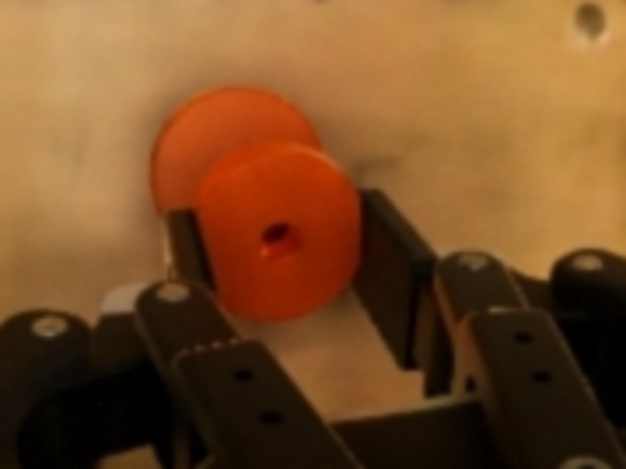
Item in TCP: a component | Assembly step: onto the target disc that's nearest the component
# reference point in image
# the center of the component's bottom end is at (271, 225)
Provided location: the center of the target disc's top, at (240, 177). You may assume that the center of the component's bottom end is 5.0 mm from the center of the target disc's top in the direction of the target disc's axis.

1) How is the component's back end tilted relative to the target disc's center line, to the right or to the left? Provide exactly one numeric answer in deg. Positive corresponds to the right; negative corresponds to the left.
1

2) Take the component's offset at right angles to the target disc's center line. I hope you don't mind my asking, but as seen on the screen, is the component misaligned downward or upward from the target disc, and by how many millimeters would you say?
Downward, 9.5 mm

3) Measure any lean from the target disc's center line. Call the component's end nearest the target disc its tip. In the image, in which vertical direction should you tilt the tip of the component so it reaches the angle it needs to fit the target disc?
Down

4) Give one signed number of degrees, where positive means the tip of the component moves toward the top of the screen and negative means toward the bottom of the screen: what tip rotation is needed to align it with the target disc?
-8
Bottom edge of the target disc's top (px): (238, 265)
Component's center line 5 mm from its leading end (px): (276, 234)
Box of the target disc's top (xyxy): [150, 86, 327, 264]
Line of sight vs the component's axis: 23°
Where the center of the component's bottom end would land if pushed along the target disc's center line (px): (267, 221)
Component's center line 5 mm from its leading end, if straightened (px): (276, 230)
